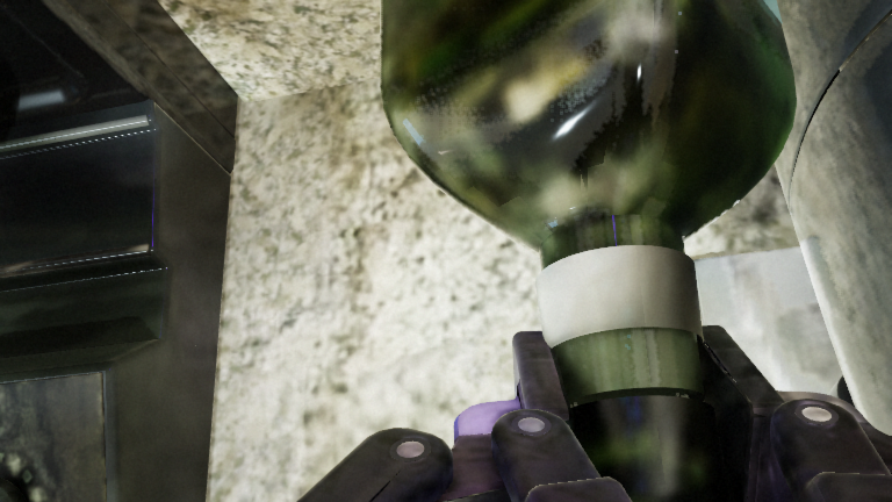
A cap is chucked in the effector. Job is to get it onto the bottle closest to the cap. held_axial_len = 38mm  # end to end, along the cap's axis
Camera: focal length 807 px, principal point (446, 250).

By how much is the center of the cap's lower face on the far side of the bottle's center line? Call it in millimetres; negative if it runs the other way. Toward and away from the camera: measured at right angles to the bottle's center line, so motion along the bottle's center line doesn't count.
0.4
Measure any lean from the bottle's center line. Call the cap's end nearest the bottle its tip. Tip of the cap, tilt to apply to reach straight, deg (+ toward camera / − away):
4°
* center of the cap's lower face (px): (631, 419)
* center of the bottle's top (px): (630, 405)
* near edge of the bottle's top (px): (628, 388)
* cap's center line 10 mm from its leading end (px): (637, 473)
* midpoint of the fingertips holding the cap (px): (616, 368)
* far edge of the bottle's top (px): (632, 419)
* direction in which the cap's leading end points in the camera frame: [-0.02, -0.89, 0.45]
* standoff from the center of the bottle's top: 2.6 mm
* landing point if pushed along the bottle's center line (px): (629, 405)
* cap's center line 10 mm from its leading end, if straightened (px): (638, 473)
